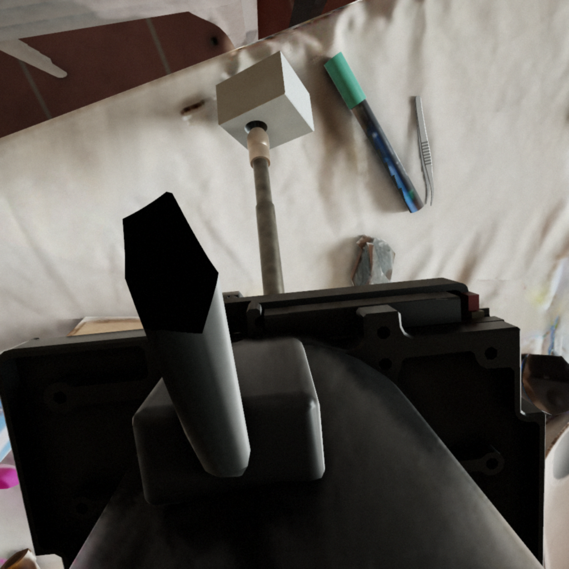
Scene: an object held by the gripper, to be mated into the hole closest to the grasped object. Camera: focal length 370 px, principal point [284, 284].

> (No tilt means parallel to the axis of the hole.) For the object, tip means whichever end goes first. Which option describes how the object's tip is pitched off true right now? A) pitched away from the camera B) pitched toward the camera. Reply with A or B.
A
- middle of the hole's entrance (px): [256, 128]
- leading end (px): [257, 132]
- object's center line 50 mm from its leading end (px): [263, 196]
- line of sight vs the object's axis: 40.7°
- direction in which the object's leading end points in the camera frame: [-0.11, -0.89, 0.45]
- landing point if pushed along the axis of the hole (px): [256, 128]
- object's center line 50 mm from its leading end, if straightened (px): [264, 207]
